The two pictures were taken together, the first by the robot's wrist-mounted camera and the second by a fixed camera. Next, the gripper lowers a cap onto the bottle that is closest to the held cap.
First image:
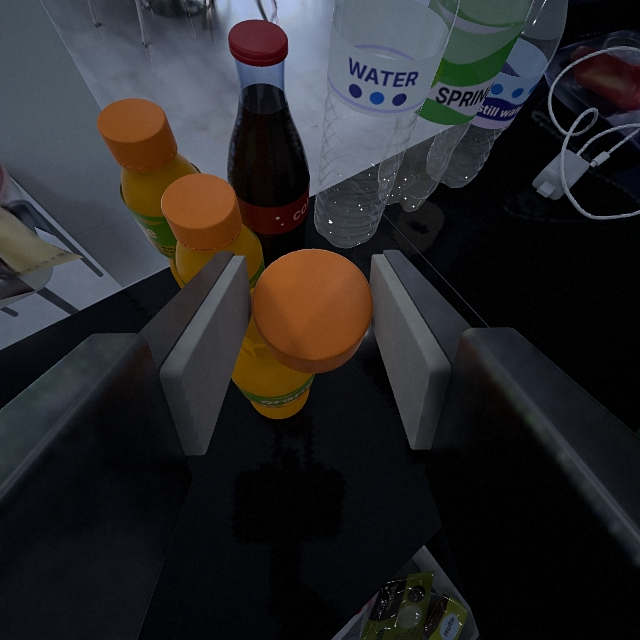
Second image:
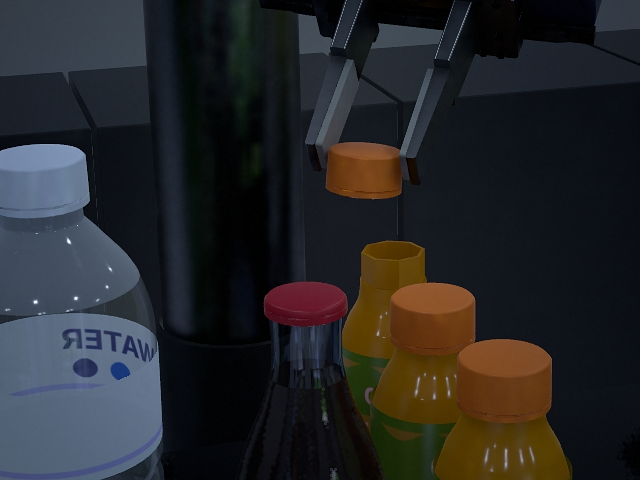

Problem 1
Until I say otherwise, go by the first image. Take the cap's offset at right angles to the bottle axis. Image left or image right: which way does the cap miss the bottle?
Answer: Image right
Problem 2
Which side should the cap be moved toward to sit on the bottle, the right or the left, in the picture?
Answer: left
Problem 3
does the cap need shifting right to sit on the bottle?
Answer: no
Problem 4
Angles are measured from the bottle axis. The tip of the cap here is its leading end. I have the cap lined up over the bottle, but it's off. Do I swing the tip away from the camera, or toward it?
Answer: Toward the camera.
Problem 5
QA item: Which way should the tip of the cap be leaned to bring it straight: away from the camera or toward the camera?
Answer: The tip should be leaned 4.4° toward the camera.
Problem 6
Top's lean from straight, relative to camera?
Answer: 4.4° toward the camera.
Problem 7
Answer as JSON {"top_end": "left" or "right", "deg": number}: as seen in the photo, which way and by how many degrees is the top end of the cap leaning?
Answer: {"top_end": "left", "deg": 3.9}
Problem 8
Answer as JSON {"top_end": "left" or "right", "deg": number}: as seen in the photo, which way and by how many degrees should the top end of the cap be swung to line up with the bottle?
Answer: {"top_end": "right", "deg": 3.9}
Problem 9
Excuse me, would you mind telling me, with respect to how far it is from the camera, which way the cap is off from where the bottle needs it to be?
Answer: Too near the camera
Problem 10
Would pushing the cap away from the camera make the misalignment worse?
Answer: No
